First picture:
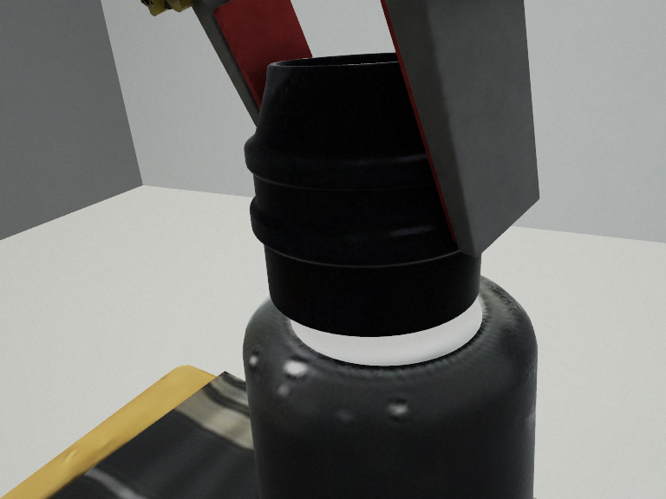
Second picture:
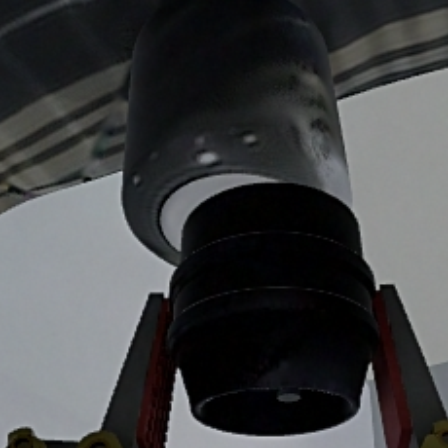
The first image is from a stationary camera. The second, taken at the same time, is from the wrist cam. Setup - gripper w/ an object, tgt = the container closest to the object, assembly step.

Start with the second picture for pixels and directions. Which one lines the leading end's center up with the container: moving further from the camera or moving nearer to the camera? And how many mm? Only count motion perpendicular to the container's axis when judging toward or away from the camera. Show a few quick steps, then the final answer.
The second picture: leading end at (270,238), container at (236,226)
The first picture: leading end at (372,282), container at (383,306)
Let g be the gap along the axis, d the offset away from the second picture's camera, and s the offset to the right in the second picture
s ≈ 11.3 mm
In the second picture it looks 3.7 mm out along the axis: 0.8 g + 0.61 d - 0.02 s = 3.7
In the first picture it looks -2.7 mm across the axis (right is positive): 0.81 d - 0.59 s = -2.7
Solving: g = 1.2 mm, d = 4.9 mm
Final answer: nearer, 4.9 mm
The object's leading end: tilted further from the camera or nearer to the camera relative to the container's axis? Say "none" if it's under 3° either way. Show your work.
If it were straight, the object would be seen about 54° from end-on
It's seen about 55° from end-on
Its tail end leans 55 - 54 = 1° further from the camera, so its leading end points nearer to the camera
Final answer: none
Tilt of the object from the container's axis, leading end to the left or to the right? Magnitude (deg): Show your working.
Leading end at (270,238)
50 mm back along its center line: (274,379)
If it were straight, that would be at (272,377)
The difference has a component of 1.8 px to the right
At about 3.44 px/mm, that's 1.8 / 3.44 = 0.5 mm
Its tail end leans asin(0.5 / 50) = 1° that way, so its leading end points to the left
Final answer: left, 1°
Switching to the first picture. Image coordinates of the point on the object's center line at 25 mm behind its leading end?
(370,199)
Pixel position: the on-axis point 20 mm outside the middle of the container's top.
(380,238)
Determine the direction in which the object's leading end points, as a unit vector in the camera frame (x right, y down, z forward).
[0.06, 0.92, 0.39]
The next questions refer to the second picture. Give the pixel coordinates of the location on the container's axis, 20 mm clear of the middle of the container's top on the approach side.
(235,277)
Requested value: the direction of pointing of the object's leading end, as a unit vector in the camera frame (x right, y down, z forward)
[-0.01, -0.82, 0.57]
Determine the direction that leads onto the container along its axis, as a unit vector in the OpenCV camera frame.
[0.00, -0.81, 0.59]
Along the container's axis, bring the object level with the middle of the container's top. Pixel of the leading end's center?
(270,235)
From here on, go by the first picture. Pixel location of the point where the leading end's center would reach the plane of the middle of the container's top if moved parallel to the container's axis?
(372,285)
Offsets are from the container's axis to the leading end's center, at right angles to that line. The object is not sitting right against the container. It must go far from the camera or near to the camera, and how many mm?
Near to the camera, by 12.0 mm.
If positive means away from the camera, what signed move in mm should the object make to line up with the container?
-12.0 mm
